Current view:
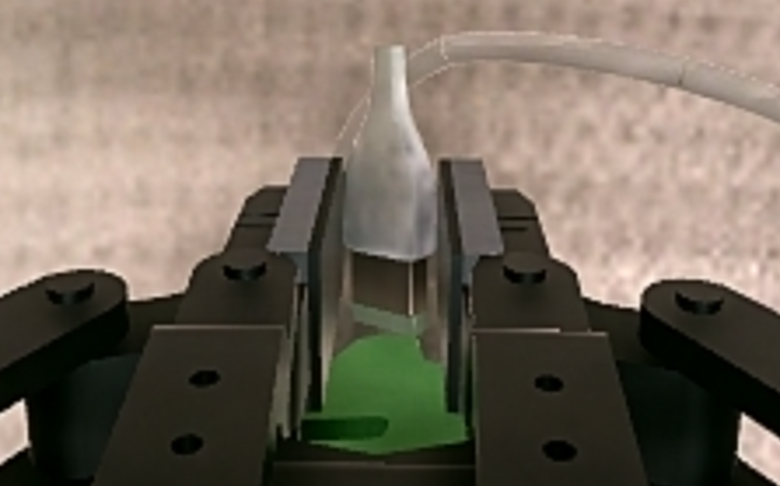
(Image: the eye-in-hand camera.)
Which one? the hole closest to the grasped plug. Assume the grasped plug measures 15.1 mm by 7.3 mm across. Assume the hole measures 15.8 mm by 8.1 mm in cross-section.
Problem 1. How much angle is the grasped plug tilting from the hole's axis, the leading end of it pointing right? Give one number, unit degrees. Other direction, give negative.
-6
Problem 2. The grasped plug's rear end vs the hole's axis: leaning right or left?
Right
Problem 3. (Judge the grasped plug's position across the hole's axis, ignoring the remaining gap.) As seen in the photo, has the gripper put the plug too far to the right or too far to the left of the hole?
It has put it too far to the right.
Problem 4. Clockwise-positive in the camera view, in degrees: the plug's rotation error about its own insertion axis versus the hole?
29°
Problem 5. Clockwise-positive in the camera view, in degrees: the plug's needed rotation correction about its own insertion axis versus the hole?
-29°
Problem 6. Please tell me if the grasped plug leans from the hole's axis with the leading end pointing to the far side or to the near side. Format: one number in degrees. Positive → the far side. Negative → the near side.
1
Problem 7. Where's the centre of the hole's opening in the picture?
(337, 428)
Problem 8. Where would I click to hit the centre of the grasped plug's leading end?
(389, 326)
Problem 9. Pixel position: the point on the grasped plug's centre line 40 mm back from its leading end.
(388, 72)
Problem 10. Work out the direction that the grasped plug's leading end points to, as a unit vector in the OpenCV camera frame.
[0.00, 1.00, 0.08]
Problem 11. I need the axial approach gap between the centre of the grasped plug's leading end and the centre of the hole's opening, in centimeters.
1.5 cm
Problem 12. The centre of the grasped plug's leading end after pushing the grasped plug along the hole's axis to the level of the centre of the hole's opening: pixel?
(399, 417)
